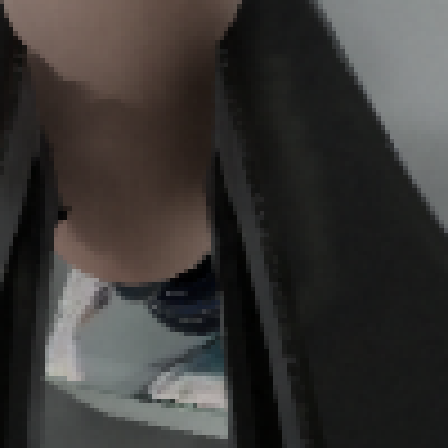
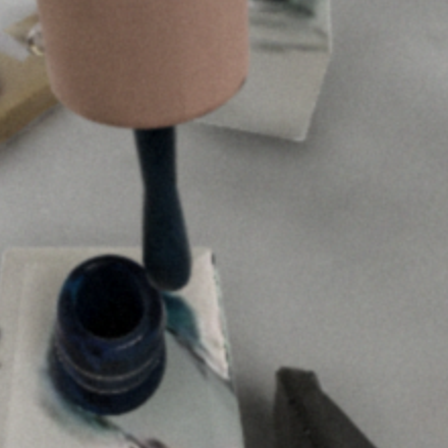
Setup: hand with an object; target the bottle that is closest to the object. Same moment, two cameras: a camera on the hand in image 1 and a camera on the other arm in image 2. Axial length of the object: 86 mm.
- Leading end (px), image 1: [137, 285]
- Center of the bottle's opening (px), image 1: [180, 247]
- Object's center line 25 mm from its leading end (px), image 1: [133, 197]
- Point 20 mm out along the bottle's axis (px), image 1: [135, 194]
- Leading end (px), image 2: [169, 280]
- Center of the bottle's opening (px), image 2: [109, 299]
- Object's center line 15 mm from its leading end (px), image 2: [157, 163]
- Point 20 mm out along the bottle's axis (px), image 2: [110, 185]
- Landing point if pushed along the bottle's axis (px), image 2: [165, 311]
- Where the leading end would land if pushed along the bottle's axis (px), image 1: [152, 299]
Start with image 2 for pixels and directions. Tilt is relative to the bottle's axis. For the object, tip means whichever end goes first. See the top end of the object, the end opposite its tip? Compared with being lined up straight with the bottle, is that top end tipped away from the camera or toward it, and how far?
Away from the camera, 9 degrees.
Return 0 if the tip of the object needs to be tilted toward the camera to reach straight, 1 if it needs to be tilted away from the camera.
1
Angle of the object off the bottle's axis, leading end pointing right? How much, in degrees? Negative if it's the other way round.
8
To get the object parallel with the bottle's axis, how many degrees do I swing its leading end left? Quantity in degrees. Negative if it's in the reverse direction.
8
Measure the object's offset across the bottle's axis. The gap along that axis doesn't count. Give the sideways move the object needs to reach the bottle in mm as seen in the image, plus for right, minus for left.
-6 mm
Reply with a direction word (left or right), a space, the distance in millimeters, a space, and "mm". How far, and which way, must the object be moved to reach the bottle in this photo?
left 6 mm
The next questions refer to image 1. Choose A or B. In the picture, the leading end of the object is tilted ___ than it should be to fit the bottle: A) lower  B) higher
A
